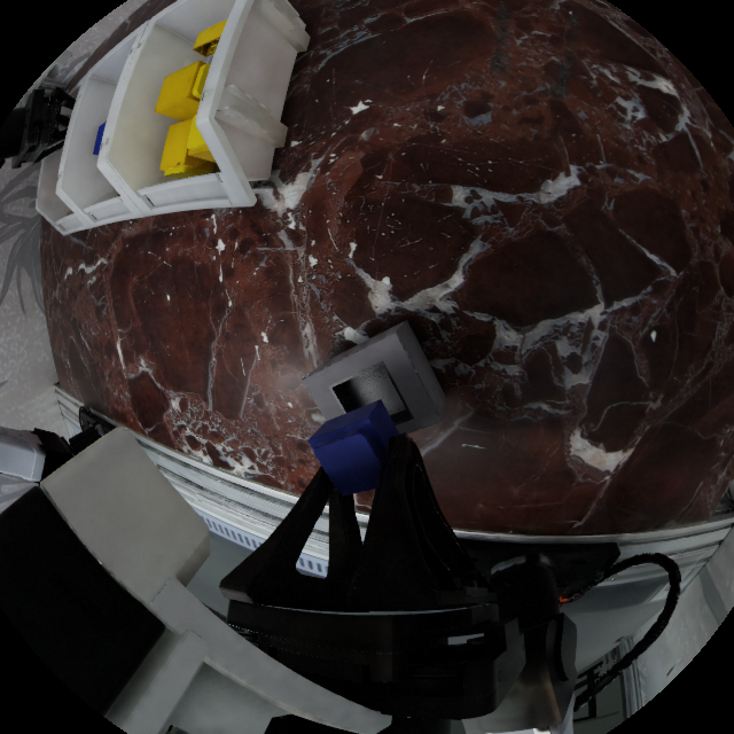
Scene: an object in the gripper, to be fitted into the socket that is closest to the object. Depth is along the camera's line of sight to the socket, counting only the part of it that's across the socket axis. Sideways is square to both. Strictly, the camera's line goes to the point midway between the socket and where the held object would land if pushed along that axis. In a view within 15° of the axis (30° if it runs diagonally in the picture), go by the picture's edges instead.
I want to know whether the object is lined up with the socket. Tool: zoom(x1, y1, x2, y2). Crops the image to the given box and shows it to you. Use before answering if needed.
zoom(250, 320, 450, 520)
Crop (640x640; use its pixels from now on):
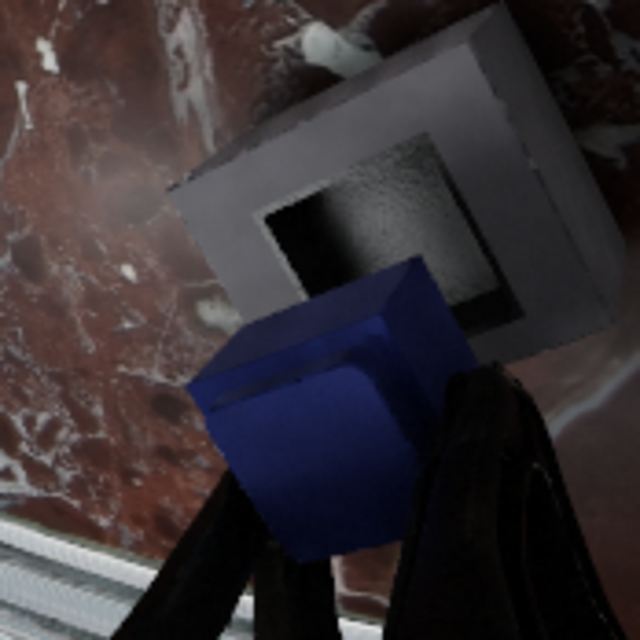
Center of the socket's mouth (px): (386, 264)
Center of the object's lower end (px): (378, 382)
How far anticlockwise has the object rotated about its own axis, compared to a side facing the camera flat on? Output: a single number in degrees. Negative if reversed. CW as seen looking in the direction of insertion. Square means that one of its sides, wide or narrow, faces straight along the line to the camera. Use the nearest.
-35
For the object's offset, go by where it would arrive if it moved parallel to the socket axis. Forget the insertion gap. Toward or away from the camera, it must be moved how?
Toward the camera
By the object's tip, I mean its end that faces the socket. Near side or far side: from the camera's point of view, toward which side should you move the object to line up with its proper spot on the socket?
Near side
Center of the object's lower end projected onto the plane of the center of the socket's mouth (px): (422, 299)
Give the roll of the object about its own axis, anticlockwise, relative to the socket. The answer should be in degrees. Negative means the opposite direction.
0
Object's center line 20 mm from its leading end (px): (333, 455)
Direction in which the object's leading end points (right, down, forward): [0.29, -0.28, 0.91]
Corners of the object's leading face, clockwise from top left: (241, 325), (420, 253), (520, 438), (341, 491)
